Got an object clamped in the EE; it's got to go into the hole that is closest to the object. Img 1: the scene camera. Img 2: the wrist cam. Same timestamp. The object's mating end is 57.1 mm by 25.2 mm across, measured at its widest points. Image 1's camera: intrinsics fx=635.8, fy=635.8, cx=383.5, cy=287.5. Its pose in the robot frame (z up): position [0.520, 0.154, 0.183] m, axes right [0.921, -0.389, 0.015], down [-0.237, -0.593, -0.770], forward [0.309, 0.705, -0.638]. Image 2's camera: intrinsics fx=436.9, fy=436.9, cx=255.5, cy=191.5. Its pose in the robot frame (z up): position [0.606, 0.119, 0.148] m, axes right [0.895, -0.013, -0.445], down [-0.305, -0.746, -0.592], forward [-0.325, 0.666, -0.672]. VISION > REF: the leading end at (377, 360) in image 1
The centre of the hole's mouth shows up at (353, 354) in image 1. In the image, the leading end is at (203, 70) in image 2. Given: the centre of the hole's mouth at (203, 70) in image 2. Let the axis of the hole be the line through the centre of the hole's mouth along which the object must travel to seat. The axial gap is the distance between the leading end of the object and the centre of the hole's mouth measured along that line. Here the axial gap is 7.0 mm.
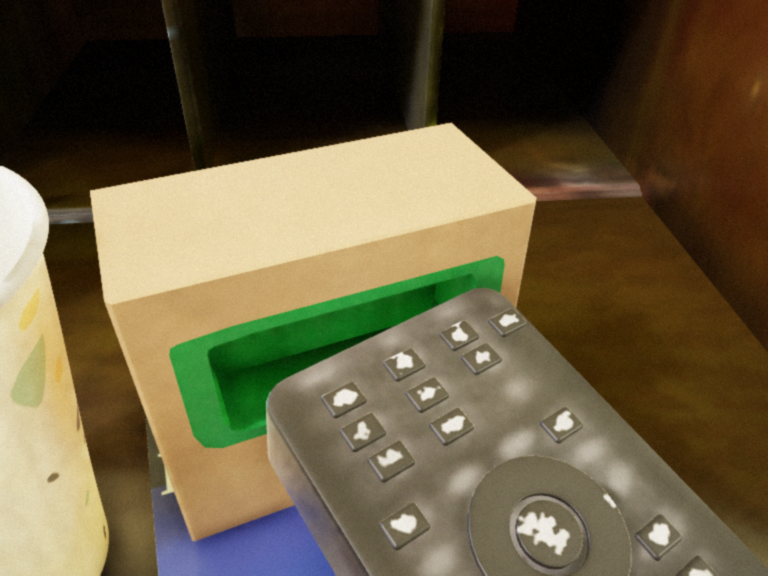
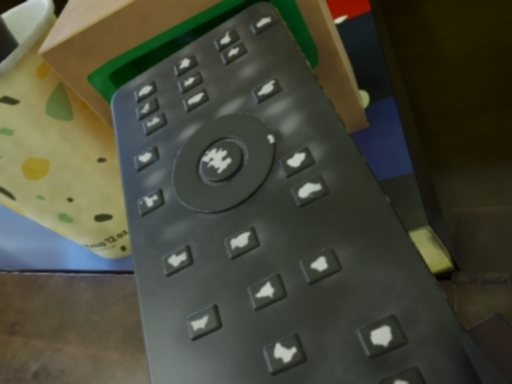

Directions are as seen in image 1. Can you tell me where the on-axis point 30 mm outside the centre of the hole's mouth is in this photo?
(409, 459)

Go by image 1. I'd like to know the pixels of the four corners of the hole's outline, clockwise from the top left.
(205, 345), (478, 271), (467, 360), (227, 437)

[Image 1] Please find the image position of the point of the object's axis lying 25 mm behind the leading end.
(448, 454)

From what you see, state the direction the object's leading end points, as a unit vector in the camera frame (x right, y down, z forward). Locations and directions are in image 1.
[-0.56, -0.67, 0.49]

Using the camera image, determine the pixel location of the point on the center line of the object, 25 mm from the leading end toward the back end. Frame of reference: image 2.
(222, 123)

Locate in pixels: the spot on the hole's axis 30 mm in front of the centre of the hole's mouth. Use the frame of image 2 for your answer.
(196, 128)

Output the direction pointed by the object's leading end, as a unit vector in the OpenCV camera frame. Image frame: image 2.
[-0.28, -0.77, 0.58]

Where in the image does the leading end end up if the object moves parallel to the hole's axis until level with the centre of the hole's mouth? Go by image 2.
(205, 59)

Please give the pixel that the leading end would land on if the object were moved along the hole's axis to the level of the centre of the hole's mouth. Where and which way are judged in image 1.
(365, 339)

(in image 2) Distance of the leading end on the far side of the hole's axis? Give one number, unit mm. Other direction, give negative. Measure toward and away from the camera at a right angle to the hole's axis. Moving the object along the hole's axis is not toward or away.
-5

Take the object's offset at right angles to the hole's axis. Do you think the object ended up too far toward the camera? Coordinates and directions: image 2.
Yes

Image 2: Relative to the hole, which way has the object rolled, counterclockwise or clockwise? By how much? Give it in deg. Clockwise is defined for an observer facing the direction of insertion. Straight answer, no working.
1 degree clockwise

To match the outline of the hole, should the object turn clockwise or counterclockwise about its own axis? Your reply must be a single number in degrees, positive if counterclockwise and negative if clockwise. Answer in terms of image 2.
1

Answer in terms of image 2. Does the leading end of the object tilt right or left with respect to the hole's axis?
Left

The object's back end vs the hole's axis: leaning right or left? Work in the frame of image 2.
Right

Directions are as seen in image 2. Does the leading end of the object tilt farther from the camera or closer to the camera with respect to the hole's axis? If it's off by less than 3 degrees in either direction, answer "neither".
neither

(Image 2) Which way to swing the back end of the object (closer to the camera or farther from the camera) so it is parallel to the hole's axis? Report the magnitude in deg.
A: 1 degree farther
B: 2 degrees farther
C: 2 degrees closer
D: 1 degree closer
C

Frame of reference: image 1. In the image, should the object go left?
Yes
